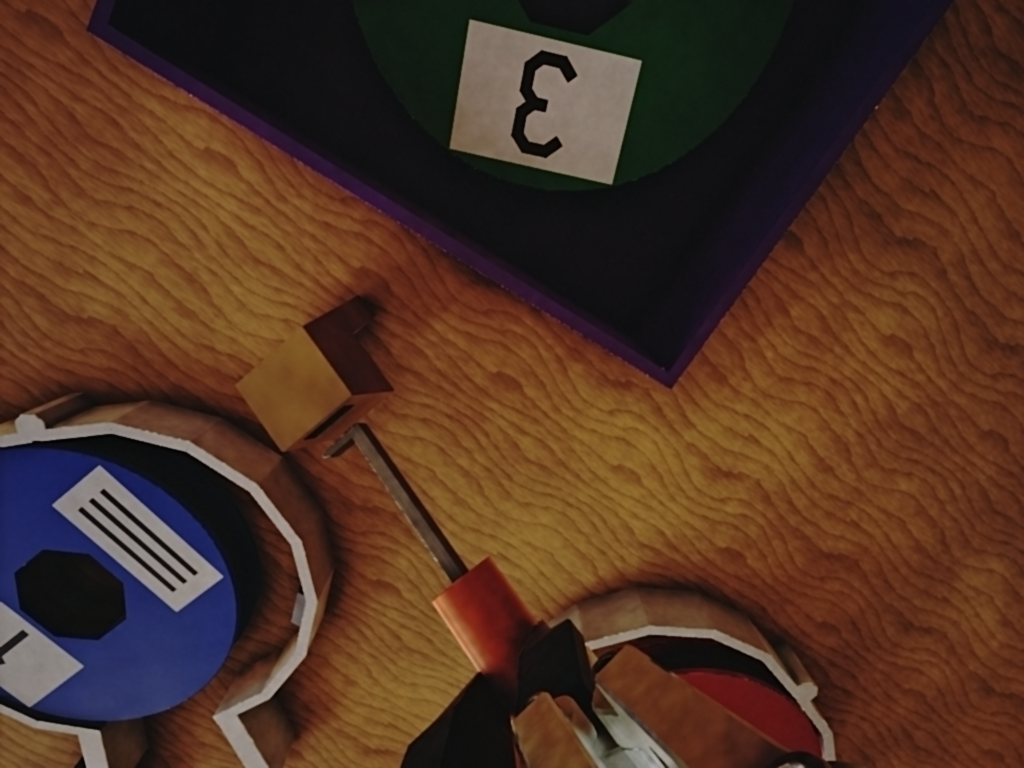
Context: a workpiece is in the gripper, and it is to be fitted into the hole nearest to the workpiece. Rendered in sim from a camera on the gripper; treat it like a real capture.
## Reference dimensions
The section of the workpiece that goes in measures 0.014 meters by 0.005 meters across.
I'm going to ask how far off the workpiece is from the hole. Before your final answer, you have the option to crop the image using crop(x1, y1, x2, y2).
crop(270, 360, 490, 580)
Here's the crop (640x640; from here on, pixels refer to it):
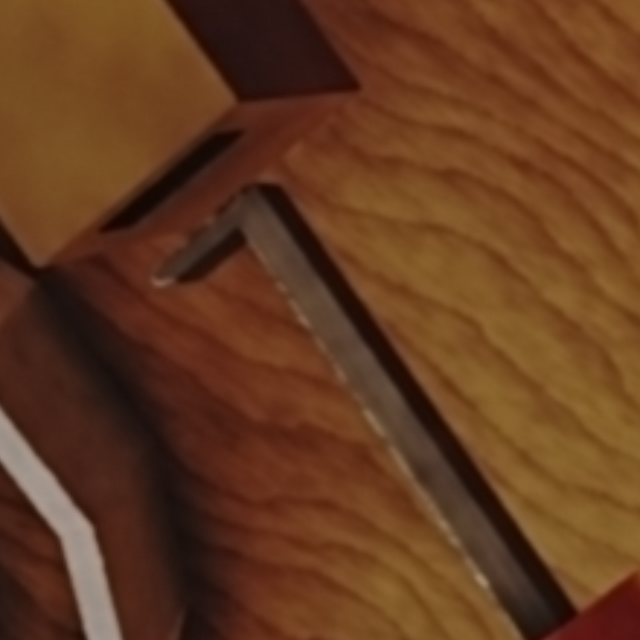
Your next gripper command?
Swing the workpiece's tail end 8 degrees away from the camera, pivoting on its leading end. Twist it 3 degrees counterclockwise, as seen from its tail end. Move the workpiece 1 mm left and 3 mm toward the camera. Then slide it straight in.
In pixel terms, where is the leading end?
[214, 227]
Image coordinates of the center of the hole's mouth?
[172, 181]
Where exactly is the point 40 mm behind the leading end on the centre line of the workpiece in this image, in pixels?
[450, 573]
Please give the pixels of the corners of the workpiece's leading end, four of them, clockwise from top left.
[146, 272], [254, 180], [280, 182], [174, 272]
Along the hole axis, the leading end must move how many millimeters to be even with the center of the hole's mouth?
5 mm
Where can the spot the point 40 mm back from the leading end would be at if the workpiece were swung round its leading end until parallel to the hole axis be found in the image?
[459, 567]
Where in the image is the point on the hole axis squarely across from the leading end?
[205, 226]
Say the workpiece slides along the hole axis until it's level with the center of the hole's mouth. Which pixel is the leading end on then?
[181, 182]
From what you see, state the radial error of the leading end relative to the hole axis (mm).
3 mm
